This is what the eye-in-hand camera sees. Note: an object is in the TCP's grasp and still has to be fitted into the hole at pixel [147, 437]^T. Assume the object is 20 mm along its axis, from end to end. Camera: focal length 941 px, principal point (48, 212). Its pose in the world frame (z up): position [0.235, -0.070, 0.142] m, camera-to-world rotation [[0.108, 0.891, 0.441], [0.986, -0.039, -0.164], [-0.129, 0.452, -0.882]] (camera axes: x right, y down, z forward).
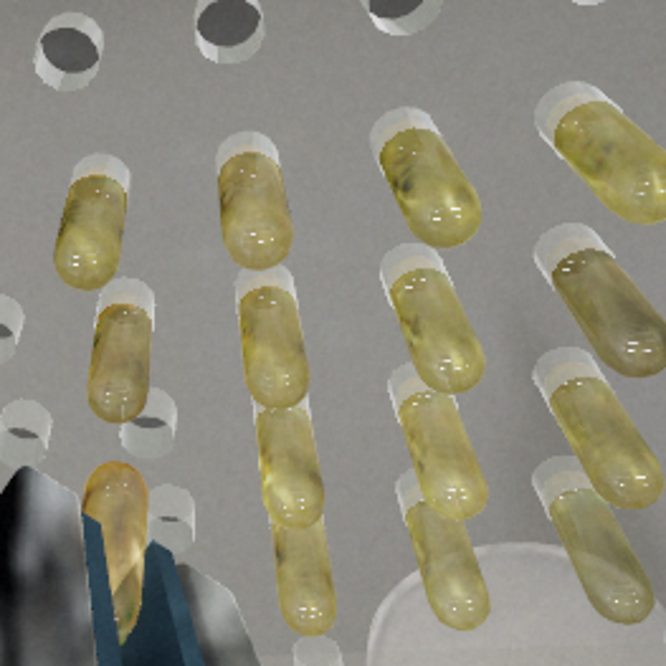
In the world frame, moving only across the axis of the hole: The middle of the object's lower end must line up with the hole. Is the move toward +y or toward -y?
+y
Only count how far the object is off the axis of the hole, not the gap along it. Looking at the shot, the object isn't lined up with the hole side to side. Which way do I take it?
Right
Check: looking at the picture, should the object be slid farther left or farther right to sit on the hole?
Farther right
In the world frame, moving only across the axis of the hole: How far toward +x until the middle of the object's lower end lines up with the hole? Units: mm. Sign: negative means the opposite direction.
10.3
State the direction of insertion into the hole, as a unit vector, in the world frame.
[0.00, 0.00, -1.00]
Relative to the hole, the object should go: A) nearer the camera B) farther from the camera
B
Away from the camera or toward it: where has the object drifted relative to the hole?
Toward it
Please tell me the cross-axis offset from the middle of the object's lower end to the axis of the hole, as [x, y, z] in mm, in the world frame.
[10.3, 1.6, 0.0]
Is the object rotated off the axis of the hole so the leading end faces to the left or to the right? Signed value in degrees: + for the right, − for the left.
0
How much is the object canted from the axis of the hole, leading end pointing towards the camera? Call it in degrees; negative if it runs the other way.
-3
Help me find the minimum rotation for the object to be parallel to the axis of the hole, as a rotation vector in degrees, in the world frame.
[0, 3, 0]
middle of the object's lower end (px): (118, 472)
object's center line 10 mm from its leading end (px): (110, 550)
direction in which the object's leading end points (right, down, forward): [0.13, -0.41, 0.90]
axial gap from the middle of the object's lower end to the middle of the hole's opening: 17.2 mm
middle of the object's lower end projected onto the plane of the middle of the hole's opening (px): (127, 365)
